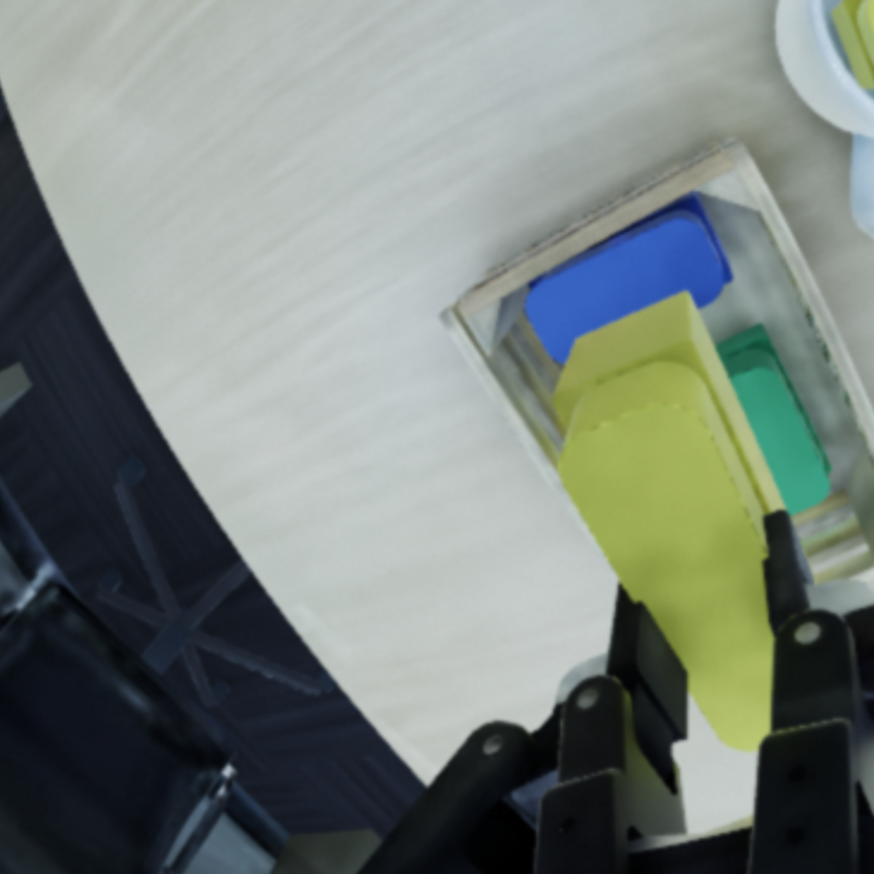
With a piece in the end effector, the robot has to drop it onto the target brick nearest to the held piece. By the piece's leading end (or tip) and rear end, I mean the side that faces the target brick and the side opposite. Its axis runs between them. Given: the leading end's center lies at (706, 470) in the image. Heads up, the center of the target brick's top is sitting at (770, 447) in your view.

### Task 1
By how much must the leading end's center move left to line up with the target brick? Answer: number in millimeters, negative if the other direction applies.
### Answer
-20.4
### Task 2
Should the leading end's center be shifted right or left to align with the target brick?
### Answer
right
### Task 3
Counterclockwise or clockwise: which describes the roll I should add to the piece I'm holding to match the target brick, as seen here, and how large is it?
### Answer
Counterclockwise, 4°.
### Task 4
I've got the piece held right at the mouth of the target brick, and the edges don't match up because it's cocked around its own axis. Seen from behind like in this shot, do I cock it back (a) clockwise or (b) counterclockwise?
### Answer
b
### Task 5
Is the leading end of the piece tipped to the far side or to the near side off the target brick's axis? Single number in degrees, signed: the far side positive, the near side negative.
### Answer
-1
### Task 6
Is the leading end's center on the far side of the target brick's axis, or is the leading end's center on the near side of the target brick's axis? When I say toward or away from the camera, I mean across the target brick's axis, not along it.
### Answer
near side
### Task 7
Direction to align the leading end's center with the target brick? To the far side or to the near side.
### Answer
far side
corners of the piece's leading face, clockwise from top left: (573, 339), (687, 288), (815, 578), (718, 612)
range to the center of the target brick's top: 25.9 cm
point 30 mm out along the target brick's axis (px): (779, 488)
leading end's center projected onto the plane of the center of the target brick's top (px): (703, 388)
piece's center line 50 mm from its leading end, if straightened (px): (709, 581)
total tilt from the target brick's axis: 2°
